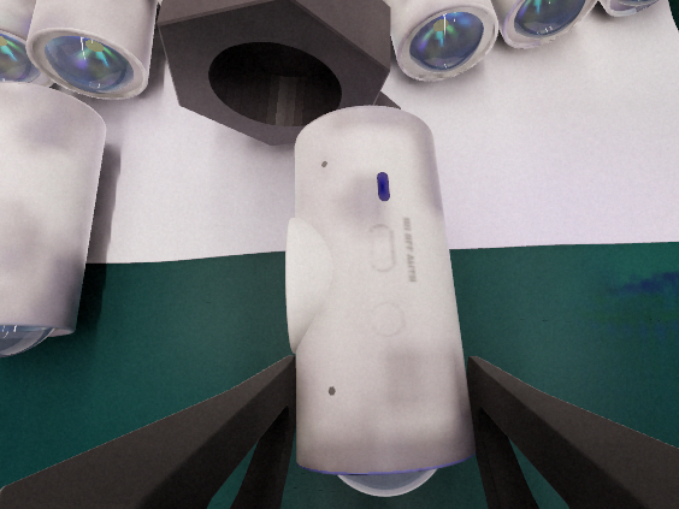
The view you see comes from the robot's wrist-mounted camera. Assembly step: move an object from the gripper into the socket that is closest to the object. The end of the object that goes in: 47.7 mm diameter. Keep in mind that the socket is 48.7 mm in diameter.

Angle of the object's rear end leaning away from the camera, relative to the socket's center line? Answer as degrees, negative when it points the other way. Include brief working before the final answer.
If it were straight, the object would be seen about 60° from end-on
It's seen about 59° from end-on
Its rear end leans 60 - 59 = 1° toward the camera, so its leading end points away from the camera
So: -1

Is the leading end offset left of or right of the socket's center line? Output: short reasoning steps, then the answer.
Leading end at (364, 145), socket at (276, 90)
Gap along the axis ≈ 24.8 mm
Pushed straight in, it lands at (365, 86)
Its miss has a component of 88.5 px right
Scale that way ≈ 2.71 px/mm
Offset = 88.5 / 2.71 = 32.7 mm
So: right

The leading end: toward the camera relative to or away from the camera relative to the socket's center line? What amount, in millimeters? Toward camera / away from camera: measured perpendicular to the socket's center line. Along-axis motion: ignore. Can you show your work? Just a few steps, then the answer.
Leading end at (364, 145), socket at (276, 90)
Gap along the axis ≈ 24.8 mm
Pushed straight in, it lands at (365, 86)
Its miss has a component of 14.1 px toward the camera
Scale that way ≈ 1.71 px/mm
Offset = 14.1 / 1.71 = 8.2 mm
So: 8.2 mm toward

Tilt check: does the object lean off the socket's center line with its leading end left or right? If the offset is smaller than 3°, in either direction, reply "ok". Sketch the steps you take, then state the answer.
Leading end at (364, 145)
50 mm back along its center line: (374, 287)
If it were straight, that would be at (360, 287)
The difference has a component of 13.2 px right
At about 3.21 px/mm, that's 13.2 / 3.21 = 4.1 mm
Its rear end leans asin(4.1 / 50) = 5° that way, so its leading end points left
So: left

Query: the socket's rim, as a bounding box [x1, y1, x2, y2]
[208, 41, 341, 126]

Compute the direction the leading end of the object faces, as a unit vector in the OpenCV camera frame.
[-0.06, -0.94, 0.34]

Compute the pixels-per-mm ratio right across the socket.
2.7

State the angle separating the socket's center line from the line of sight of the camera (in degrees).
54

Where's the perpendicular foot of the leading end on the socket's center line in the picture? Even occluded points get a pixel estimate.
(270, 148)

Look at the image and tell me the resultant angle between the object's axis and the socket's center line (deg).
5
